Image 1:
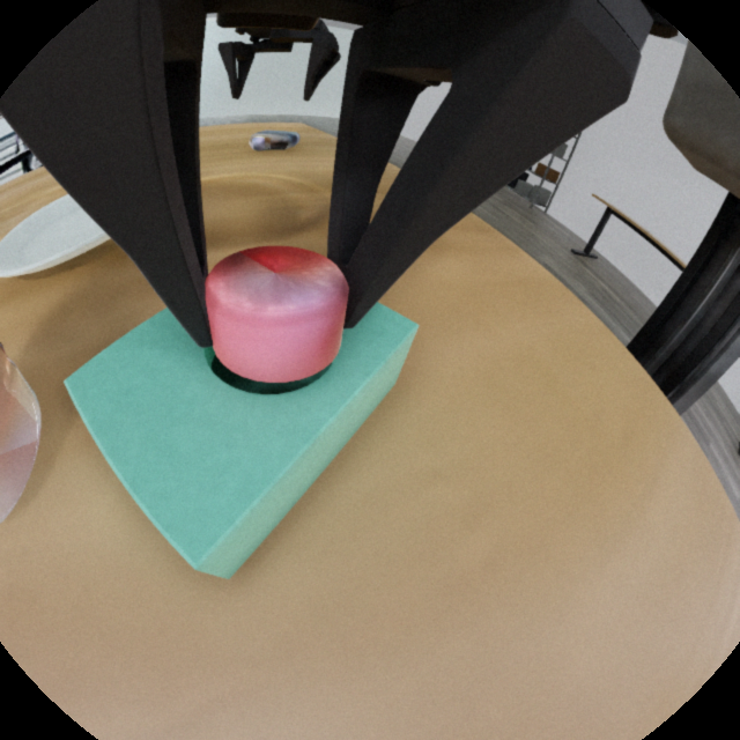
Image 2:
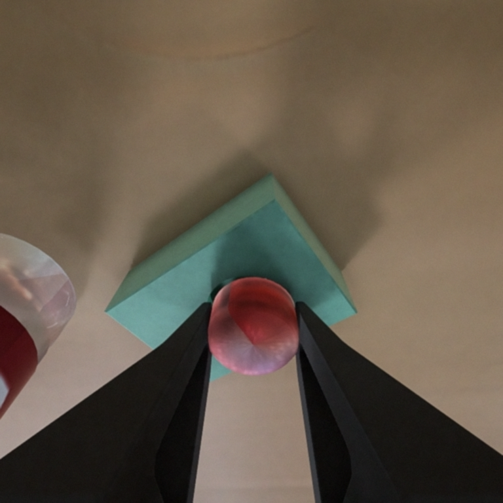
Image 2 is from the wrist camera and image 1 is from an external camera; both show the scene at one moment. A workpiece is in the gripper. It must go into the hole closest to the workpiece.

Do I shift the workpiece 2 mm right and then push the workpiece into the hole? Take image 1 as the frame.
Not yet. That move goes the wrong way. Swing the workpiece's back end 4° closer to the camera, pivoting on its leading end. Shift the workpiece 2 mm left. Then push it straight in.
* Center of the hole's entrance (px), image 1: (269, 338)
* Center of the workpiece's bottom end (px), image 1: (276, 333)
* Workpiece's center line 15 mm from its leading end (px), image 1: (276, 281)
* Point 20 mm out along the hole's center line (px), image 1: (268, 270)
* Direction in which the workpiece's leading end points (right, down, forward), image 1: [-0.18, 0.69, 0.70]
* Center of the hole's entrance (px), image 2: (249, 310)
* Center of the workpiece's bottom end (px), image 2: (253, 312)
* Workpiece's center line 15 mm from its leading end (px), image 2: (253, 340)
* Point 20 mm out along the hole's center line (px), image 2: (248, 351)
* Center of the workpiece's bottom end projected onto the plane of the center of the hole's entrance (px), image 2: (253, 310)
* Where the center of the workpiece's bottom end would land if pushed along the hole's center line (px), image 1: (276, 337)
